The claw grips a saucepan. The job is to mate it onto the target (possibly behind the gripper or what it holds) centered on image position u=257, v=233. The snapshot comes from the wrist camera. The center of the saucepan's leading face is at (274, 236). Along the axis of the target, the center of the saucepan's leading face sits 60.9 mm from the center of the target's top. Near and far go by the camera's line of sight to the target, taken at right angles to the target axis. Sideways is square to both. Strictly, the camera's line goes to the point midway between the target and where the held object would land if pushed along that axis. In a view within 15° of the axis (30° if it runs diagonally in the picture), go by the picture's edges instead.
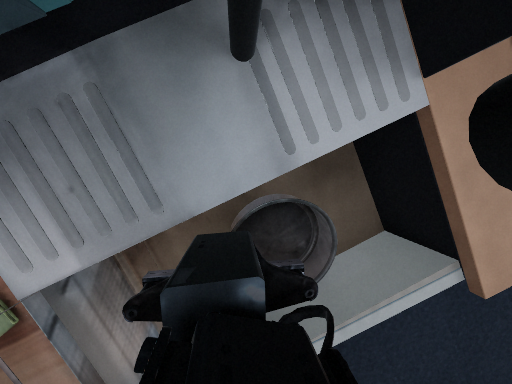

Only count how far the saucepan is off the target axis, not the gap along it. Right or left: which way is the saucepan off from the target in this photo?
It's off to the right.
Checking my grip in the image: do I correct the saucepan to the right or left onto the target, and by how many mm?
Left, 15.9 mm
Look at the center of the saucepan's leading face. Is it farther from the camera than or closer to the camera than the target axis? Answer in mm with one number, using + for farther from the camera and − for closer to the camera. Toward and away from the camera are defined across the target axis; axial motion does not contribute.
-12.2
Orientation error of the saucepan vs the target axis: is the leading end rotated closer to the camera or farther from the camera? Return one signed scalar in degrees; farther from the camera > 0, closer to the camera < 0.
-11
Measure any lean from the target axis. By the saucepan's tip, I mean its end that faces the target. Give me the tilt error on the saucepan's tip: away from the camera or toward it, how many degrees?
Toward the camera, 11°
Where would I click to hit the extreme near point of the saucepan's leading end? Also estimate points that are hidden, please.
(258, 198)
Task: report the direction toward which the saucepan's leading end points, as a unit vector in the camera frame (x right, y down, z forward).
[-0.17, -0.29, 0.94]
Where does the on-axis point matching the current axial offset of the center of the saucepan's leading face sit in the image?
(264, 253)
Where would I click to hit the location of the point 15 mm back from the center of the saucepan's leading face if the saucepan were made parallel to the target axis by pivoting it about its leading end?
(277, 241)
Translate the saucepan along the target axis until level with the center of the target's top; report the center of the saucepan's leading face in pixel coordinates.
(265, 220)
